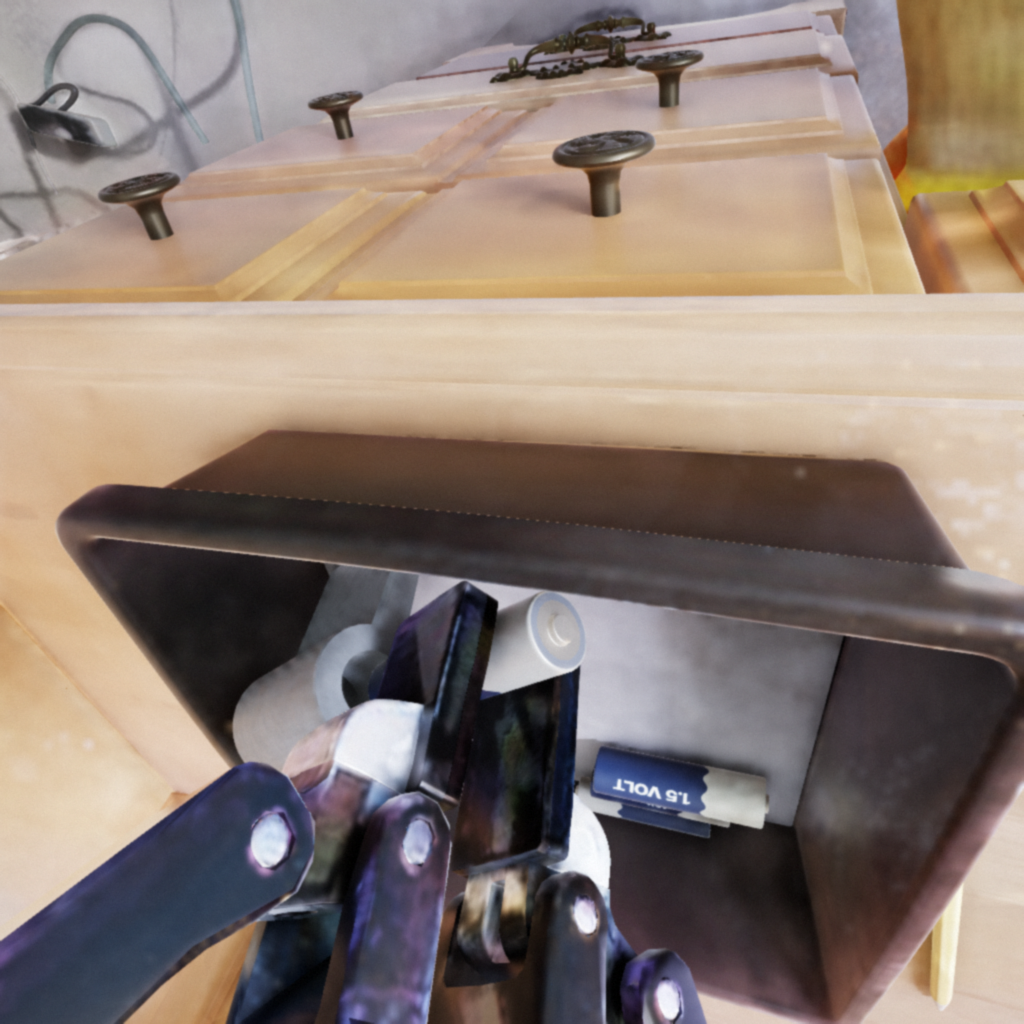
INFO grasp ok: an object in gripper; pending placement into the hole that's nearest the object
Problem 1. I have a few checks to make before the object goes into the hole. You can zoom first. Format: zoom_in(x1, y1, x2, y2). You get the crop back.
zoom_in(260, 490, 530, 760)
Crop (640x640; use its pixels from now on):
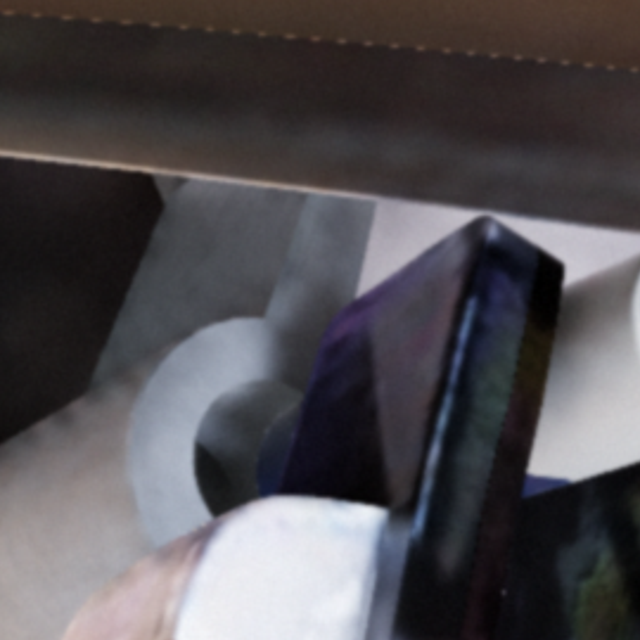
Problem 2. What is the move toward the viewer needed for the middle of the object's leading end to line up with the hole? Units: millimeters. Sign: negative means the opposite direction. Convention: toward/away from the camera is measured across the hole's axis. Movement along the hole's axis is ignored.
+3.9
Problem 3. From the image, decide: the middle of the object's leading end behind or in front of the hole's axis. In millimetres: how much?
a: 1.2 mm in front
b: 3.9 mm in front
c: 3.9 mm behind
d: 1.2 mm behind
c
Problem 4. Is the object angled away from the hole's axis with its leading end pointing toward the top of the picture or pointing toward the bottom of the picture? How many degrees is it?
up, 1°
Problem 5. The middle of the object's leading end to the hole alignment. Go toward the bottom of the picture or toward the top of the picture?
up
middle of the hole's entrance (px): (269, 462)
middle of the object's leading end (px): (321, 478)
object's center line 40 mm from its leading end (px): (620, 364)
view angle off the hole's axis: 34°
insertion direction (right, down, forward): [-0.66, 0.40, 0.64]
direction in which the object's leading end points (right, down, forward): [-0.67, 0.38, 0.64]
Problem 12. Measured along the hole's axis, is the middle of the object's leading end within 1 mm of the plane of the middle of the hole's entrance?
yes
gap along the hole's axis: 0.9 mm
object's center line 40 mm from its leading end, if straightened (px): (615, 353)
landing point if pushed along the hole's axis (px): (316, 480)
